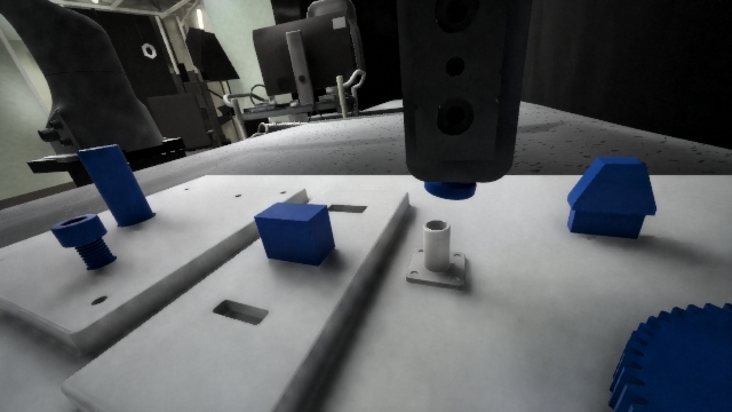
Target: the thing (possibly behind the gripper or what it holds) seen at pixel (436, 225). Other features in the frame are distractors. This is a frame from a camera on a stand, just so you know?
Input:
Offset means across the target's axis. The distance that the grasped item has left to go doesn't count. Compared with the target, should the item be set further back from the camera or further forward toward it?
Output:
Further back

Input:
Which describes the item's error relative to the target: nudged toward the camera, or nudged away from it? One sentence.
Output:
It's nudged toward the camera.

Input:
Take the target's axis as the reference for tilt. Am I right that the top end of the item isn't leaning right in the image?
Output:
No

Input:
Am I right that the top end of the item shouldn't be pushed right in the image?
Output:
Yes

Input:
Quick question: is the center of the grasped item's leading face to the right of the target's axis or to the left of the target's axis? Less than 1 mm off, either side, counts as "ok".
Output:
Right
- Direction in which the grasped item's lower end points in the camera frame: [-0.03, 0.89, 0.46]
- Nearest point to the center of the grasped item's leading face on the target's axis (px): (436, 187)
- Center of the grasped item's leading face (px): (448, 190)
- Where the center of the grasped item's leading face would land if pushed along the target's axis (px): (448, 228)
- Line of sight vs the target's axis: 61 degrees
